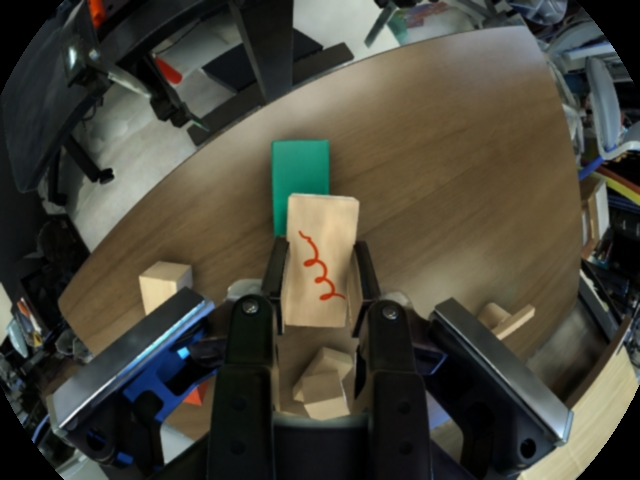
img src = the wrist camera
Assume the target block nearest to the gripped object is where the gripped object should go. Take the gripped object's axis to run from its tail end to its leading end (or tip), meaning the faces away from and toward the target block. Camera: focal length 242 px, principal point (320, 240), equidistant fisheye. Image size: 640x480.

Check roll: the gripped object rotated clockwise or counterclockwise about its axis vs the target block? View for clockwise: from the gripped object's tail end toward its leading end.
clockwise
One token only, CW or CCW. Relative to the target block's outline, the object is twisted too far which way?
CW
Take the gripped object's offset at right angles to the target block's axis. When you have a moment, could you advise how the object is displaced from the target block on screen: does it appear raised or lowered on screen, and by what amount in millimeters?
Lowered, 28 mm
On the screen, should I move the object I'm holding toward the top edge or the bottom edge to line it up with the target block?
top
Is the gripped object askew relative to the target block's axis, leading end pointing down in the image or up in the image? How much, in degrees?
0 degrees
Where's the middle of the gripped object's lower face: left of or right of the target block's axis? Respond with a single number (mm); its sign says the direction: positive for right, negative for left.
+7
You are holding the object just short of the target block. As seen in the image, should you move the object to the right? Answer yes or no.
No
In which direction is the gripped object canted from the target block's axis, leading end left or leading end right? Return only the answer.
right
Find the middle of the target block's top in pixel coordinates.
(301, 196)
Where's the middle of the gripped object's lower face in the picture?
(318, 257)
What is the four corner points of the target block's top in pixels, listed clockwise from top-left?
(270, 140), (329, 139), (329, 250), (274, 252)
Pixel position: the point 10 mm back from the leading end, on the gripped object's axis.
(318, 265)
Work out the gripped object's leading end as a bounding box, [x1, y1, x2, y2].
[287, 192, 353, 311]
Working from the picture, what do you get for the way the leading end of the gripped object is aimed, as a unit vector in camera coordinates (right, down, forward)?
[-0.02, -0.27, 0.96]
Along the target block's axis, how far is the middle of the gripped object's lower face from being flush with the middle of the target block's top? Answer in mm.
Unclear from nearly end-on: probably 8 to 22 mm. A side view would help.
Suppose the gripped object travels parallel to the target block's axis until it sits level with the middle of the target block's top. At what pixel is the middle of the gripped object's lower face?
(314, 247)
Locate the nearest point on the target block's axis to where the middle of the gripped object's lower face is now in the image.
(302, 200)
